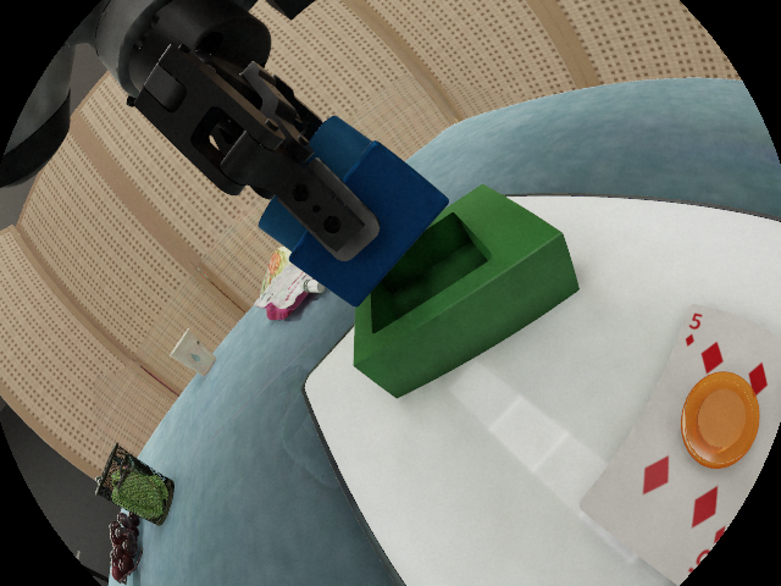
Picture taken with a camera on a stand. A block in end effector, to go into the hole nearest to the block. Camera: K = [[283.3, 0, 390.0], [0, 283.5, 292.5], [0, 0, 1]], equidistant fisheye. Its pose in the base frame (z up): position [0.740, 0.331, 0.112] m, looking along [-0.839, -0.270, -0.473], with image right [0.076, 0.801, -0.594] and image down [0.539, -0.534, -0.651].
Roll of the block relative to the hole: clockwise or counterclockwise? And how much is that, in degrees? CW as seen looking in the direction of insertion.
0°
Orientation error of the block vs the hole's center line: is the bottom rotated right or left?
Right
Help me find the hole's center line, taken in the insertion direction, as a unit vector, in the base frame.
[0.00, 0.00, -1.00]
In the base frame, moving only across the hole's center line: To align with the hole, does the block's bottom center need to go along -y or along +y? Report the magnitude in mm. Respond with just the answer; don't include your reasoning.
-y, 0.3 mm
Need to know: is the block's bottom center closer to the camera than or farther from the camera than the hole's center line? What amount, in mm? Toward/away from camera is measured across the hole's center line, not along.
Farther, 0.2 mm
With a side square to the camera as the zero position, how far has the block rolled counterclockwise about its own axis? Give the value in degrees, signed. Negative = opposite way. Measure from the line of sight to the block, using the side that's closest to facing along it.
-12
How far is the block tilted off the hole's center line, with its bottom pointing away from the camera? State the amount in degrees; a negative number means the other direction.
-10
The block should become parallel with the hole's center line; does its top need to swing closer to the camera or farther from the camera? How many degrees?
Closer, 10°
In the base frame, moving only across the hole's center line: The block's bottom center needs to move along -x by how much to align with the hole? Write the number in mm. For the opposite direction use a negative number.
-0.2
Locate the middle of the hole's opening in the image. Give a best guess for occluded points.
(419, 263)
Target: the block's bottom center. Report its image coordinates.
(399, 238)
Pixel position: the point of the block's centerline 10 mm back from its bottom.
(384, 226)
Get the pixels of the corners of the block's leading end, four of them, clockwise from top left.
(432, 186), (452, 201), (356, 310), (368, 261)
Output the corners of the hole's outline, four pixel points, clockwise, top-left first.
(369, 269), (453, 211), (494, 256), (372, 335)
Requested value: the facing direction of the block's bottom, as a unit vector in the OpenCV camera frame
[0.78, 0.57, 0.27]
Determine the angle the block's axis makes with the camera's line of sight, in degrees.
79°
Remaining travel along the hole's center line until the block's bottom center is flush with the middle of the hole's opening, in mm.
18.3 mm
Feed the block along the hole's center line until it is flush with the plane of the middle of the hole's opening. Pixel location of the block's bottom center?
(419, 263)
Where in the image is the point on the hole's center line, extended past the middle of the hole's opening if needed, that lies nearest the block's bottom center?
(399, 239)
